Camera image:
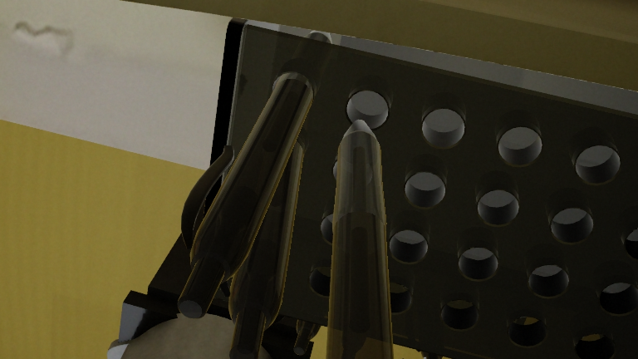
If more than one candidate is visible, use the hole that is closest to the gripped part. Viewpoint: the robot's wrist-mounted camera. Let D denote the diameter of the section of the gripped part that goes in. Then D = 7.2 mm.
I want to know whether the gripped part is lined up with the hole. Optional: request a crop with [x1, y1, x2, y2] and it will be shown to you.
[290, 70, 420, 200]
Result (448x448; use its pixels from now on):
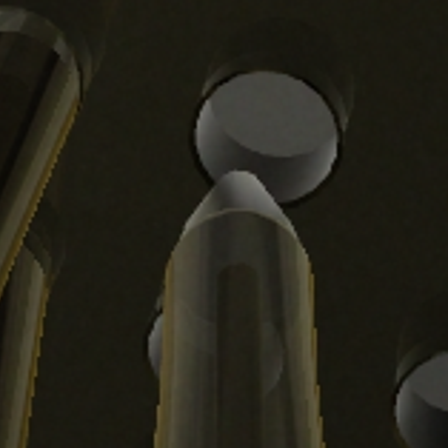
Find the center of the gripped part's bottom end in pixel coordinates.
(238, 187)
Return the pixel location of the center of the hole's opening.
(266, 140)
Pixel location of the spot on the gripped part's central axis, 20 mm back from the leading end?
(238, 300)
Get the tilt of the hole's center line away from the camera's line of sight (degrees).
22.4 degrees
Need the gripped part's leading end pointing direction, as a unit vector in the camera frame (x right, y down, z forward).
[0.05, -0.46, 0.89]
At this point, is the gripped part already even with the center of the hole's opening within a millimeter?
Yes
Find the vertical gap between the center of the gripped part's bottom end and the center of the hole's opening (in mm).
0.8 mm
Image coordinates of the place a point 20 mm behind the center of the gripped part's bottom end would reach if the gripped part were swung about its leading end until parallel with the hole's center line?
(207, 297)
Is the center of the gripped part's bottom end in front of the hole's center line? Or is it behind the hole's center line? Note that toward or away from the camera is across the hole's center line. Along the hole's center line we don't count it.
Behind
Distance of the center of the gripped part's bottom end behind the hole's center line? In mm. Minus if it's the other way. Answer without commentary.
4.1
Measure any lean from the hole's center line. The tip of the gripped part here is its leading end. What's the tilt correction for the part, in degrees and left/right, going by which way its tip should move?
6.2° right
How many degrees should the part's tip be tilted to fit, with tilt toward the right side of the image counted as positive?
6.2°
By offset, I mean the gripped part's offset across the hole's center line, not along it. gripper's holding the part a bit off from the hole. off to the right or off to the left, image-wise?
to the left
